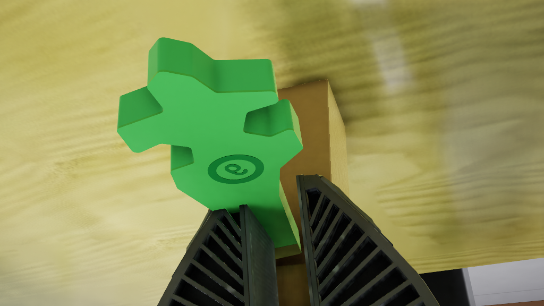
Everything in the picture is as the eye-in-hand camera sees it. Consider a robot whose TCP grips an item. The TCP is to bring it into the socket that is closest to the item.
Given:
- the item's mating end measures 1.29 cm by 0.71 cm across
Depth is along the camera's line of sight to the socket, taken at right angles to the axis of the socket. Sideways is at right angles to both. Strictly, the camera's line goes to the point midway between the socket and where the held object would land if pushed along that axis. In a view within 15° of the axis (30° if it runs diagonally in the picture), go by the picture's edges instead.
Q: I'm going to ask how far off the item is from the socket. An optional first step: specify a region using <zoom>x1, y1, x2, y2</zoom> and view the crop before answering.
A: <zoom>190, 150, 340, 300</zoom>
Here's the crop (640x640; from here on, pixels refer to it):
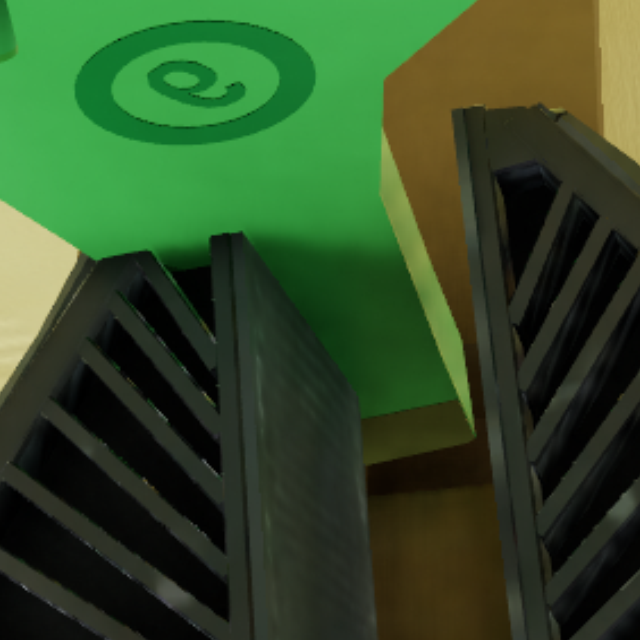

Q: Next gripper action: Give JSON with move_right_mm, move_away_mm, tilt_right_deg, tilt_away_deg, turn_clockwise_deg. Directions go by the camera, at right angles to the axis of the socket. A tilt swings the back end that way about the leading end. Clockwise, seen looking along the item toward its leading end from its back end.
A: {"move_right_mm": 2.3, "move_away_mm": 0.0, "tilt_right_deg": -4, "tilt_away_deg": 8, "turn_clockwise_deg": 7}

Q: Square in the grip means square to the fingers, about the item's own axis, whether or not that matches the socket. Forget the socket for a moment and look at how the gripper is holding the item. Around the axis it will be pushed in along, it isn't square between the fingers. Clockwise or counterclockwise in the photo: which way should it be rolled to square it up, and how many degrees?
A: clockwise, 2 degrees
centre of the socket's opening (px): (420, 418)
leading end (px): (377, 417)
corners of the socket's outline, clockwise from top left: (314, 362), (533, 335), (536, 479), (306, 502)
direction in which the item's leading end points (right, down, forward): [0.20, 0.51, 0.84]
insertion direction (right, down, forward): [0.33, 0.56, 0.76]
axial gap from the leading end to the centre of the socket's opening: 4 mm
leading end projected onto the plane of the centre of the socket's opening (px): (394, 439)
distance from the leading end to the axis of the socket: 2 mm
